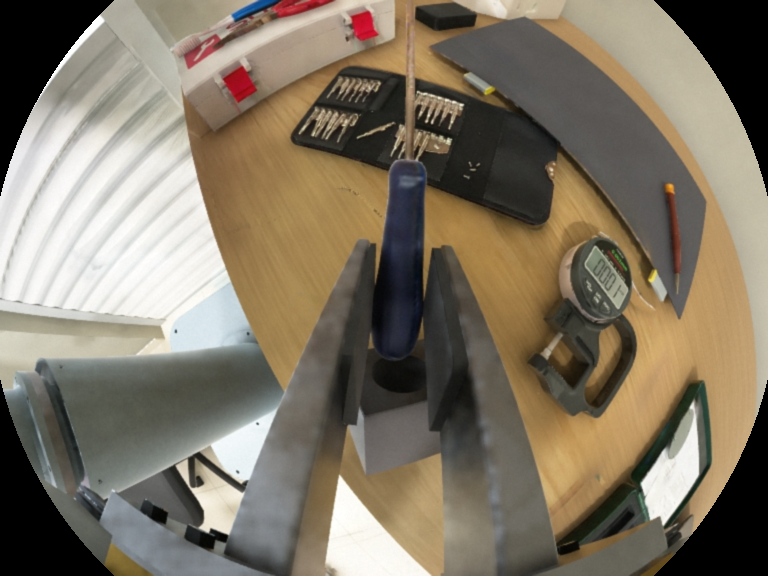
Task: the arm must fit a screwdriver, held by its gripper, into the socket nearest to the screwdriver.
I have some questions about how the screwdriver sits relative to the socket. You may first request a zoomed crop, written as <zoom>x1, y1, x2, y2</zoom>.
<zoom>200, 180, 500, 480</zoom>
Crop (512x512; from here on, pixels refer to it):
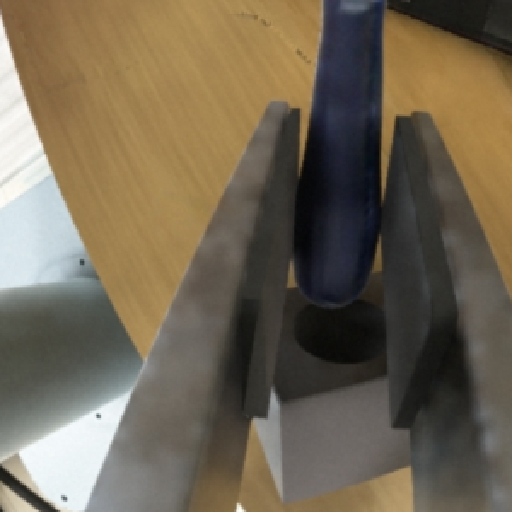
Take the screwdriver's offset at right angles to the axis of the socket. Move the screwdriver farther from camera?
No
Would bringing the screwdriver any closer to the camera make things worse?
No
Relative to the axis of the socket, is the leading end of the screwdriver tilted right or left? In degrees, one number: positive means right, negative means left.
-1
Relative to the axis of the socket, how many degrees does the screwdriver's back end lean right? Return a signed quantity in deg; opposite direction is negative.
1
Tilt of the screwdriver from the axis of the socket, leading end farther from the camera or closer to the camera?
Closer
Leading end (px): (329, 298)
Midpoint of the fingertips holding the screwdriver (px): (344, 170)
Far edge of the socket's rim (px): (345, 297)
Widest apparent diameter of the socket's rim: 103 px
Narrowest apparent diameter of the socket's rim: 65 px
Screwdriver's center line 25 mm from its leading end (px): (337, 194)
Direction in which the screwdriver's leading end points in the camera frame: [-0.05, 0.96, 0.28]
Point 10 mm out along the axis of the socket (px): (347, 291)
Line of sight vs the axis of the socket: 50°
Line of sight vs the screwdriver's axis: 60°
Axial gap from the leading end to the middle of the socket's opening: 3 mm
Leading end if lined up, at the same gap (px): (345, 317)
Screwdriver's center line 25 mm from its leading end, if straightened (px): (334, 198)
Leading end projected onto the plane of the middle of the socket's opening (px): (328, 308)
